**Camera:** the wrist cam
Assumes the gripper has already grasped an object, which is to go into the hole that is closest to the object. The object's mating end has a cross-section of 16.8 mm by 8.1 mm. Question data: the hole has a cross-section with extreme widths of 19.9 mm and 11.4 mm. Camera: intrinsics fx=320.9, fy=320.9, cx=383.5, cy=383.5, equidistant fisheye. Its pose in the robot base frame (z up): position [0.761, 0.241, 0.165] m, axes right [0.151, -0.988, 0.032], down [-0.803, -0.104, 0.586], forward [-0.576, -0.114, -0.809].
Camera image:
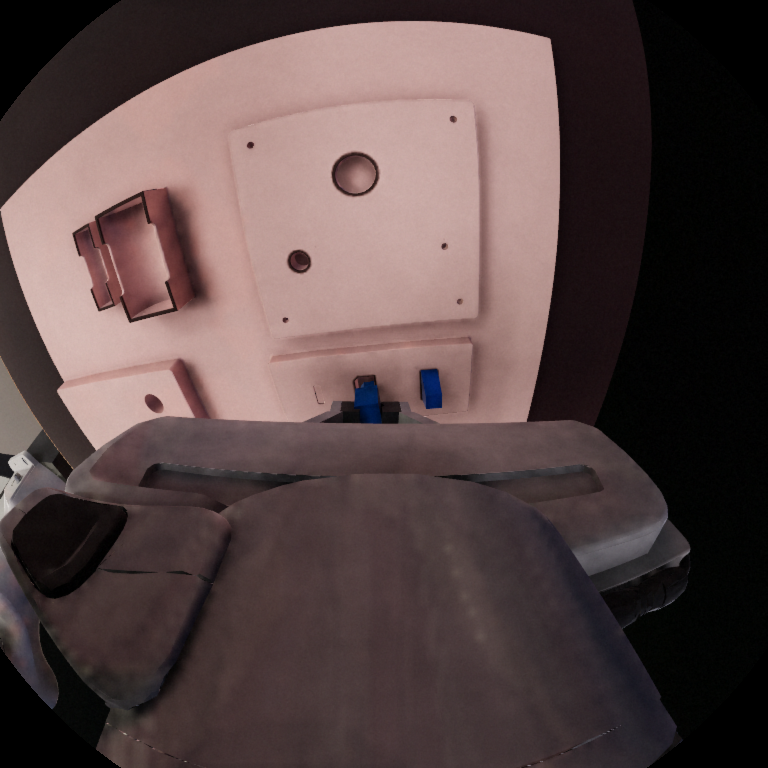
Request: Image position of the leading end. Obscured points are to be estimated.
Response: (369, 394)

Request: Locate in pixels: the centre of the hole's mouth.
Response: (366, 390)

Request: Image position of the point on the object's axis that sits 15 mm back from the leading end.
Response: (370, 408)

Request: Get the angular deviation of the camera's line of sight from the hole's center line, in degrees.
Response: 37

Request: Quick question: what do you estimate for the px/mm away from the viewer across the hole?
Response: 1.4

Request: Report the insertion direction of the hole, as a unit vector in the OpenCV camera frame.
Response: [-0.03, -0.59, 0.81]

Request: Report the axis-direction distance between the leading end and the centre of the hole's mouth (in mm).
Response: 4

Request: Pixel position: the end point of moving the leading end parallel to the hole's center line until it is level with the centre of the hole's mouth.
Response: (369, 390)

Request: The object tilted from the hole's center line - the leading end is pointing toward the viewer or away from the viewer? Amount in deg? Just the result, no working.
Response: 6° away

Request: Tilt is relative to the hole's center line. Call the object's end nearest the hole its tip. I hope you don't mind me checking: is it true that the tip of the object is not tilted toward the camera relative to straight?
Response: Yes

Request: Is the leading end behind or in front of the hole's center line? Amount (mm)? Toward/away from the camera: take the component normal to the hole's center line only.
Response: 0 mm

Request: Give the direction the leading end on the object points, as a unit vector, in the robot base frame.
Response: [-0.10, 0.00, -0.99]

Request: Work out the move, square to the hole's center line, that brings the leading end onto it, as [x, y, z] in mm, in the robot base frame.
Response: [-0.7, 2.1, 0.0]

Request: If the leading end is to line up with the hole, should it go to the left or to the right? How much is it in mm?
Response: 2 mm left

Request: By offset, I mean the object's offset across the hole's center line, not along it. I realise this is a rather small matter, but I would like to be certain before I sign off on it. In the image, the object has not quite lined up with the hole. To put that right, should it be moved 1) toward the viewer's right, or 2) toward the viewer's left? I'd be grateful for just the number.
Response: 2

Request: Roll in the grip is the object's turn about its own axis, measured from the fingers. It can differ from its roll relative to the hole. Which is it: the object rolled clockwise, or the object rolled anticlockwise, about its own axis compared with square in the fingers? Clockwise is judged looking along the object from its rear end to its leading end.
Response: anticlockwise

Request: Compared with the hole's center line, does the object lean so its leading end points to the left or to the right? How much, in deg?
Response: 1° left

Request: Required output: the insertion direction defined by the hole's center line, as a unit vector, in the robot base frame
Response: [0.00, 0.00, -1.00]
